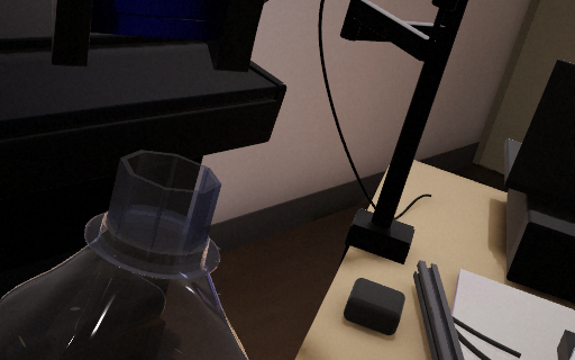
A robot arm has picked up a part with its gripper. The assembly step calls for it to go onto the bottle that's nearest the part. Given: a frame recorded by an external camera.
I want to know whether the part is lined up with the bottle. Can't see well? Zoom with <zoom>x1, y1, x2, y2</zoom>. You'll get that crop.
<zoom>10, 0, 350, 340</zoom>
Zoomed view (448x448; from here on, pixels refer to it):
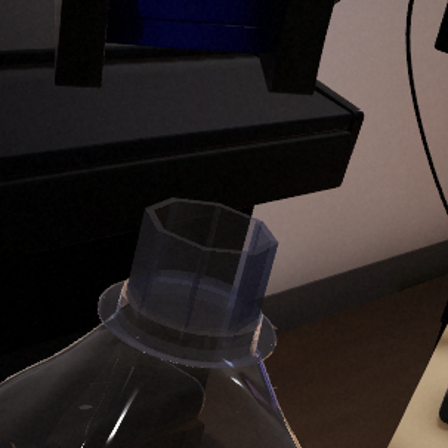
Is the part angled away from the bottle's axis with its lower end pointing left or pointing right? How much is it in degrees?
right, 11 degrees
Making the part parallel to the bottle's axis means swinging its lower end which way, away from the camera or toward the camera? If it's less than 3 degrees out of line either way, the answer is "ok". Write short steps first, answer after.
If it were straight, the part would be seen about 76° from end-on
It's seen about 89° from end-on
Its tail end leans 89 - 76 = 13° away from the camera, so its lower end points toward the camera
So: away
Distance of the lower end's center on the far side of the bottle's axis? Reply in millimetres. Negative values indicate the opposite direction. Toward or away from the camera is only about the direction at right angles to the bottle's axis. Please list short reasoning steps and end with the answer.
Lower end at (184, 47), bottle at (212, 225)
Gap along the axis ≈ 29.1 mm
Pushed straight on, it lands at (147, 205)
Its miss has a component of 3.2 px away from the camera
Scale that way ≈ 2.04 px/mm
Offset = 3.2 / 2.04 = 1.6 mm
So: +1.6
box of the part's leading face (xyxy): [95, 41, 270, 53]
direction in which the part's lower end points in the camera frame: [-0.07, 0.99, 0.15]
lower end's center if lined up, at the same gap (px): (252, 67)
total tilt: 16 degrees
